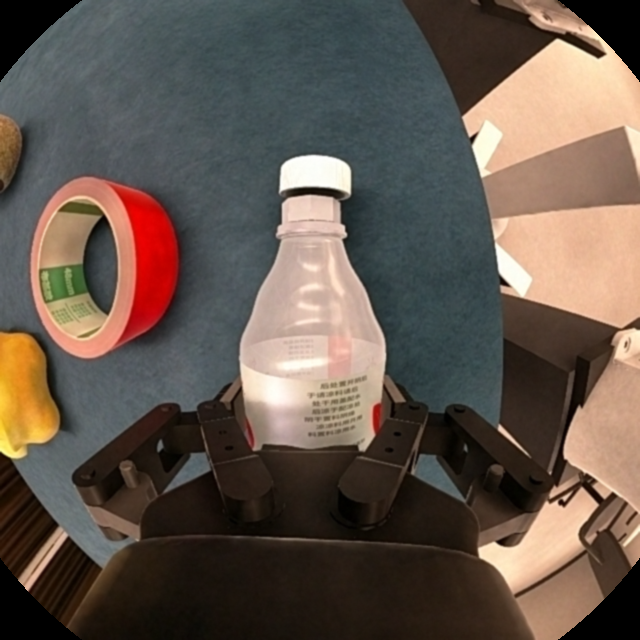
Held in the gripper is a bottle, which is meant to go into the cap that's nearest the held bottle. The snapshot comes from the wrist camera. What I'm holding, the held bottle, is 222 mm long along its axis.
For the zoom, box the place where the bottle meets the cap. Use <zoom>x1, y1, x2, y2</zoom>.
<zoom>170, 150, 390, 370</zoom>
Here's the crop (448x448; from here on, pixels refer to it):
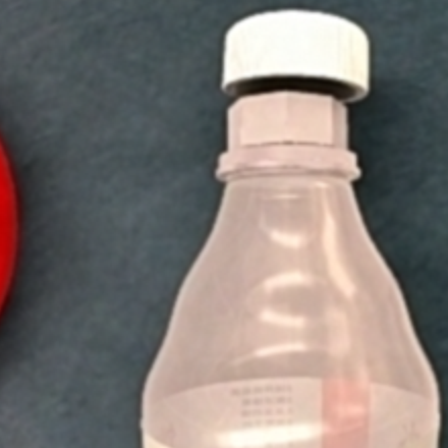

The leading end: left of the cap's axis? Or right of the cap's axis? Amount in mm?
Left, 2 mm

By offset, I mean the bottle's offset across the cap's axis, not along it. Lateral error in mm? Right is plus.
-2 mm

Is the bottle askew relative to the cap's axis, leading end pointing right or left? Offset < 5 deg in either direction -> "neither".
neither

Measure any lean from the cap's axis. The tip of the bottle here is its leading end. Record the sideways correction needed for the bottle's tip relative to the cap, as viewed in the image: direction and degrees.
Right, 2°

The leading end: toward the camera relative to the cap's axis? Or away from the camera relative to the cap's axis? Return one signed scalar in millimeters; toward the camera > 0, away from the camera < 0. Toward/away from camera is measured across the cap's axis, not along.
-3

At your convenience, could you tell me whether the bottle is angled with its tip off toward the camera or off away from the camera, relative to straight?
Away
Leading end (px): (287,107)
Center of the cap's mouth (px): (295,91)
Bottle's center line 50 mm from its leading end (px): (288,327)
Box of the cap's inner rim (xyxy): [231, 76, 358, 103]
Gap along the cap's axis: 3 mm
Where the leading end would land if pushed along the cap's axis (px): (287,93)
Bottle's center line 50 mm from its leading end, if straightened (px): (281,325)
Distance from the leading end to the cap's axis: 3 mm
